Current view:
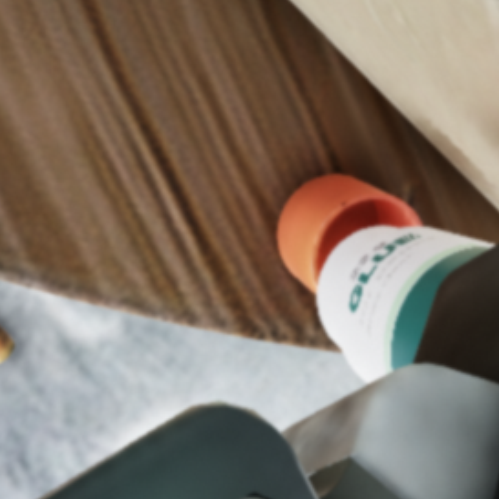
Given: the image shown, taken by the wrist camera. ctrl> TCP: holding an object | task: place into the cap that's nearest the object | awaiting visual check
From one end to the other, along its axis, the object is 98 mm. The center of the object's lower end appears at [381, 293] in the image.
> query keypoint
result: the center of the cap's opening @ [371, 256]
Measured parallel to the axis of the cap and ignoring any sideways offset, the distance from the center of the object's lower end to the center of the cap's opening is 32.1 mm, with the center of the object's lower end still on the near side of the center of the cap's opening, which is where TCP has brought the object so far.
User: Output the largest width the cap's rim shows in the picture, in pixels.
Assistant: 118
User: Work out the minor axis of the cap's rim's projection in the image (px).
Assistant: 102
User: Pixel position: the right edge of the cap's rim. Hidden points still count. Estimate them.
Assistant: [423, 250]
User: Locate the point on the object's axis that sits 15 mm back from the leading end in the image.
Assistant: [407, 306]
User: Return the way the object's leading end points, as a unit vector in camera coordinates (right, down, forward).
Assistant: [-0.26, 0.12, 0.96]
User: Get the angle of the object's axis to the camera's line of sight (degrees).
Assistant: 18
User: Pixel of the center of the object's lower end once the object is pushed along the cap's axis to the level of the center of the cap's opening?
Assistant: [320, 248]
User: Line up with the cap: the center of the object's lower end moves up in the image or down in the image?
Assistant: down
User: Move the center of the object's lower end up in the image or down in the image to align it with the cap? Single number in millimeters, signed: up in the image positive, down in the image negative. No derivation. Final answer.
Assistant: -2.8
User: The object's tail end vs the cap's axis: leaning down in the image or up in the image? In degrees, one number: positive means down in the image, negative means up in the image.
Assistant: -9
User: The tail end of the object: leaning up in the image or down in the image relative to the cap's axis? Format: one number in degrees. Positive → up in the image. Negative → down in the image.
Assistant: 9
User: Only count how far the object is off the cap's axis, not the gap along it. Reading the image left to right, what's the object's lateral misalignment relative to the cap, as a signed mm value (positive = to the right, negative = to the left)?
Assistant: -11.3 mm
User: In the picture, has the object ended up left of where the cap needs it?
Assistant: Yes
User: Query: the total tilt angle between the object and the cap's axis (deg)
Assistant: 11
